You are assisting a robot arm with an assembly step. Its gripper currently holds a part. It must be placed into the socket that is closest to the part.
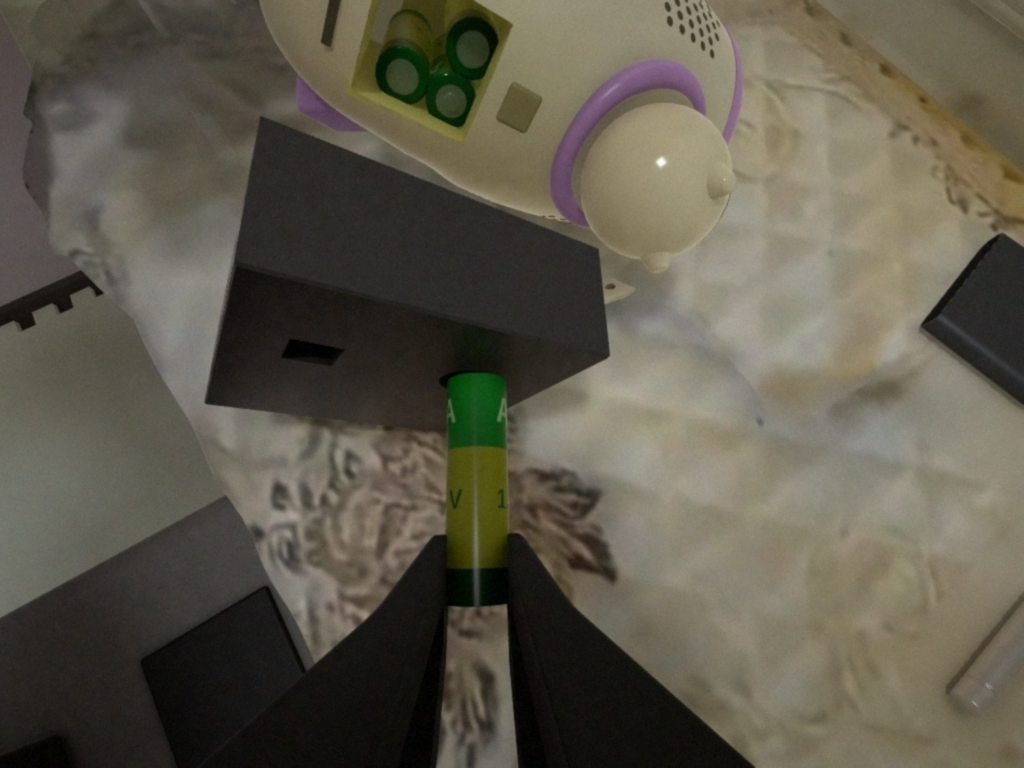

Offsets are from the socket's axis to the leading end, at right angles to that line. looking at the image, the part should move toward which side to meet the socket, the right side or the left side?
the left side
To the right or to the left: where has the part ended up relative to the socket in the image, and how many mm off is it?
To the right, 2 mm
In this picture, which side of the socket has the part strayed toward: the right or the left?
It has strayed toward the right.
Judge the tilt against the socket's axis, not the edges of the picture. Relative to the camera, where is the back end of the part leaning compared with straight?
Away from the camera
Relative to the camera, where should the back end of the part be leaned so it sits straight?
Toward the camera
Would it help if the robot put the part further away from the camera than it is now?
Yes
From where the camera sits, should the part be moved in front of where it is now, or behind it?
behind
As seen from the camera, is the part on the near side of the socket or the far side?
near
